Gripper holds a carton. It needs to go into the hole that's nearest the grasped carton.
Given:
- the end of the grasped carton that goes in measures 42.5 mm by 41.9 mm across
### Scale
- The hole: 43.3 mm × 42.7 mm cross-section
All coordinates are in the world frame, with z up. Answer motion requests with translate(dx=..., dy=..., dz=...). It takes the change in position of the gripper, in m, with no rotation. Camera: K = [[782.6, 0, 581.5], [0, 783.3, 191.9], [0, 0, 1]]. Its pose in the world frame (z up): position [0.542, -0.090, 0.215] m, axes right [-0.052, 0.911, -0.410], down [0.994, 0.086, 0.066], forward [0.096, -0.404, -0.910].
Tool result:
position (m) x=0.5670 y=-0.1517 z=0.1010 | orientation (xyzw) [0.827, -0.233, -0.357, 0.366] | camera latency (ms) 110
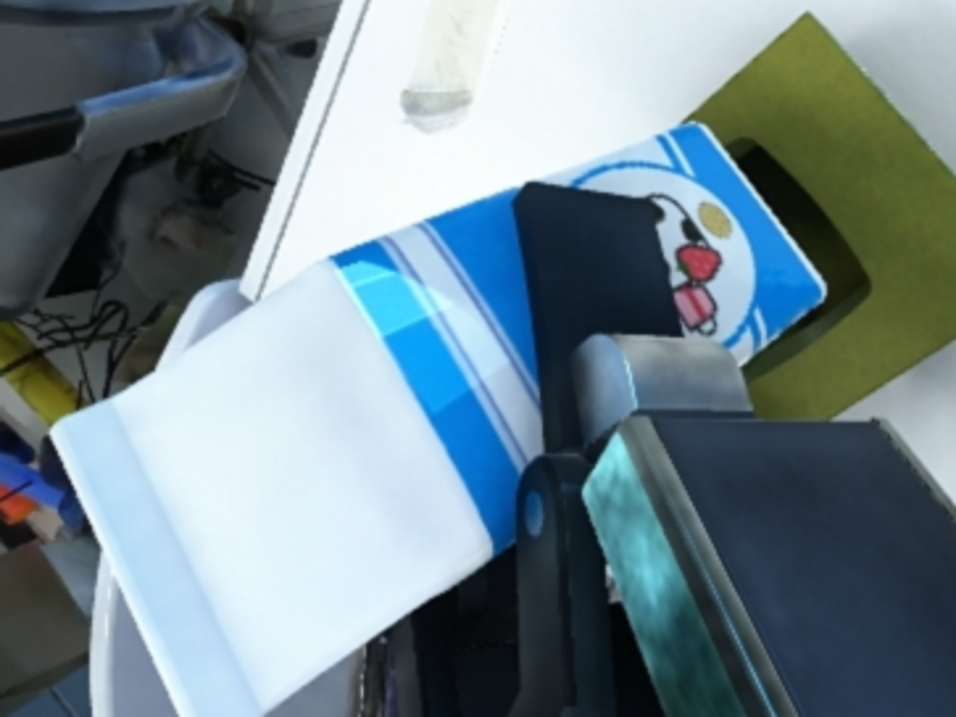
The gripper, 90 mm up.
translate(dx=0.0000, dy=0.0000, dz=0.0900)
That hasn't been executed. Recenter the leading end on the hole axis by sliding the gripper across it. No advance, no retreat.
translate(dx=0.0046, dy=0.0031, dz=0.0000)
